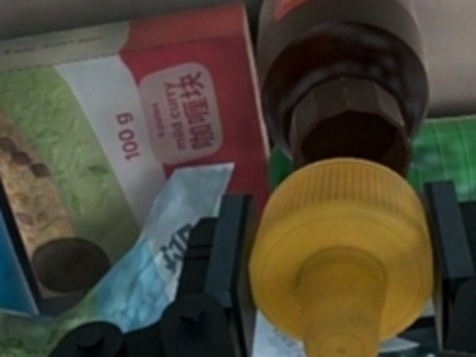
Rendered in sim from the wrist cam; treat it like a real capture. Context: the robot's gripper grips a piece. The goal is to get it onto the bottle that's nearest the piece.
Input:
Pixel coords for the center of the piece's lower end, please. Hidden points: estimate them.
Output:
(343, 225)
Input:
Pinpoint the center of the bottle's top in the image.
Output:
(353, 159)
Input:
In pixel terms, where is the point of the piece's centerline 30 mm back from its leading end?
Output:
(346, 308)
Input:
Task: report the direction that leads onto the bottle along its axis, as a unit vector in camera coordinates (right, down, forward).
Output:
[-0.09, -0.52, 0.85]
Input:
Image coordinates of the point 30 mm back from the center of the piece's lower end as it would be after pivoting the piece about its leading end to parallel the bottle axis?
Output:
(357, 306)
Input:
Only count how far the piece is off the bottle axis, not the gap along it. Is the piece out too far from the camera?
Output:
No
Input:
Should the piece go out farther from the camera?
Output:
Yes
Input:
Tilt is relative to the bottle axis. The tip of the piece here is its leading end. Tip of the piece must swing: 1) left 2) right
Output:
1
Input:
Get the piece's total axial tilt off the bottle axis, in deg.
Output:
4 degrees
